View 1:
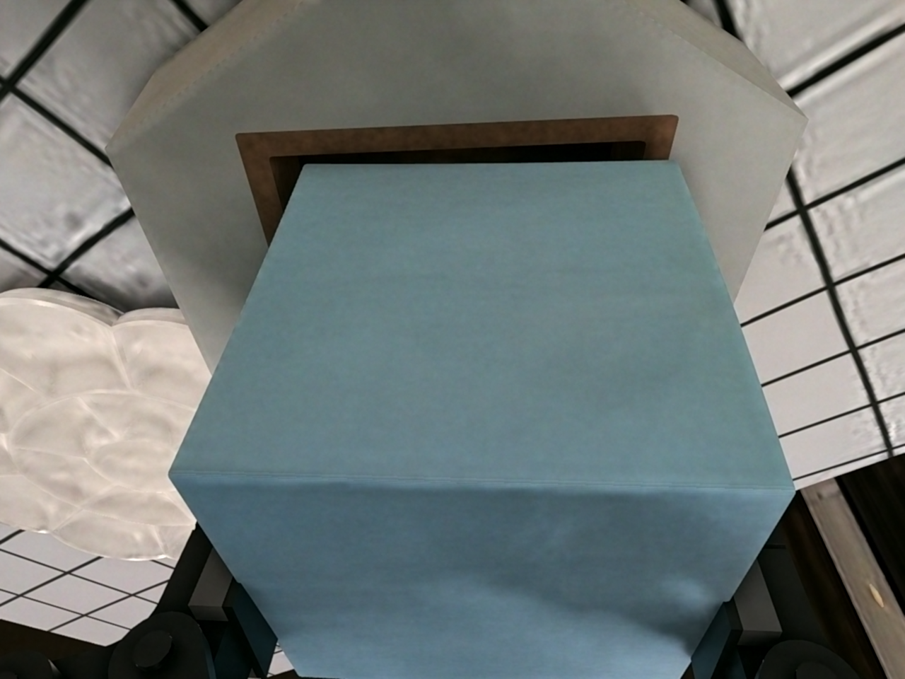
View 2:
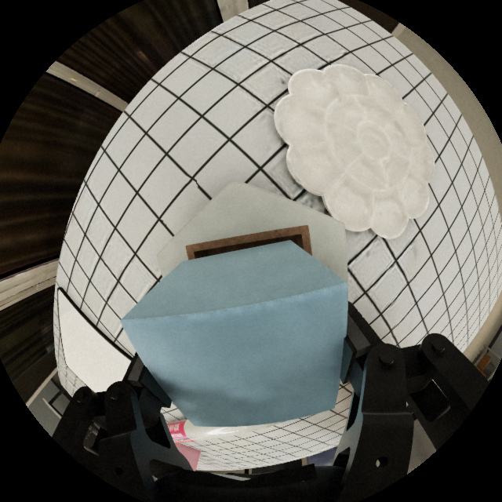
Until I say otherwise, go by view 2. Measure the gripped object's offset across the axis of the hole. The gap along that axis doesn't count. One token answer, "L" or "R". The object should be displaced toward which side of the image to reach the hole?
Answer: R

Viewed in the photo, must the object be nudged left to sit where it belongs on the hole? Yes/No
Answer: No

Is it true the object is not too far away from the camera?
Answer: No

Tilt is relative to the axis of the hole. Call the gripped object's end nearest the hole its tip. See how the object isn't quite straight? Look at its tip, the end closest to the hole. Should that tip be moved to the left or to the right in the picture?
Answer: Right
